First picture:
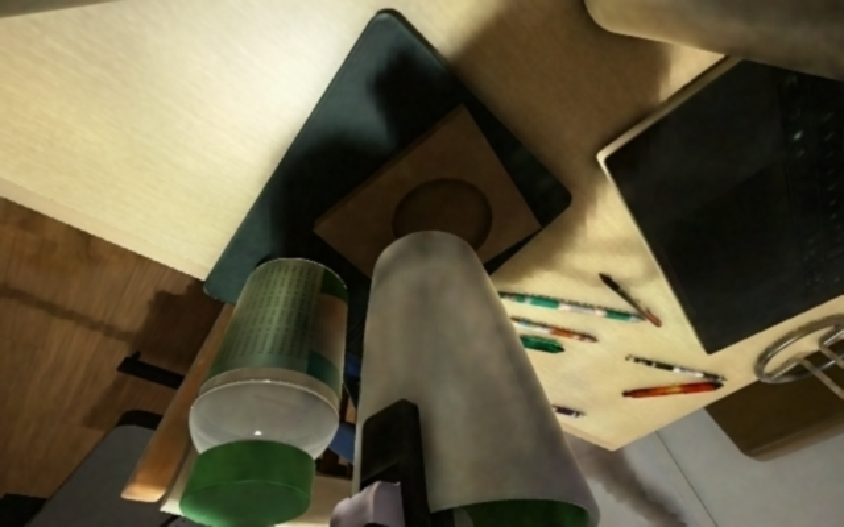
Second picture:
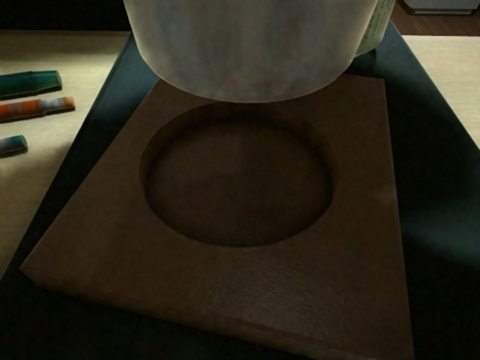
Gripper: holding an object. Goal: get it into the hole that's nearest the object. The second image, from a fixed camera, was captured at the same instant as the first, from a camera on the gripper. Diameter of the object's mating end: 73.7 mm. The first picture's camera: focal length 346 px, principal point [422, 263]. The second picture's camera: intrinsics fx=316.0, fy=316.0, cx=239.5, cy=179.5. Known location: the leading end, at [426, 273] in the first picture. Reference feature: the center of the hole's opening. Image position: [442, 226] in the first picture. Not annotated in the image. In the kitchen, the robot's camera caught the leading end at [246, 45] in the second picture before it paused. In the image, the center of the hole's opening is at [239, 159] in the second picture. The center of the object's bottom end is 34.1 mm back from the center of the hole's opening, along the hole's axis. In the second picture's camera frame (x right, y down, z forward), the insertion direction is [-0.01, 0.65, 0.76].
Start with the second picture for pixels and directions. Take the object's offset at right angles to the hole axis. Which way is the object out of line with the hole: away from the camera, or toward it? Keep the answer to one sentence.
It is out of line away from the camera.

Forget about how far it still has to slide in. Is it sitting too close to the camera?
No

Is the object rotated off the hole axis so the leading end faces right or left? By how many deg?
1° left

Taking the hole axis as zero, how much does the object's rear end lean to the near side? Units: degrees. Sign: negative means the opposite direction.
0

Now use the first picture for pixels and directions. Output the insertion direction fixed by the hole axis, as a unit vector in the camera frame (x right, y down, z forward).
[-0.11, -0.61, 0.79]

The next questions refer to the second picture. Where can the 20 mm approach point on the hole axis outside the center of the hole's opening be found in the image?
[239, 117]

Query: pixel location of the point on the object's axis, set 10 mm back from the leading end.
[247, 15]

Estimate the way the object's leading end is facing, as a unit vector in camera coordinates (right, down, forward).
[-0.03, 0.65, 0.76]

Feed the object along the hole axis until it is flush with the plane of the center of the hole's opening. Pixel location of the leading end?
[244, 122]

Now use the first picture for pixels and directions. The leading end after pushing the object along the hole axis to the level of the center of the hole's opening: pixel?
[421, 245]
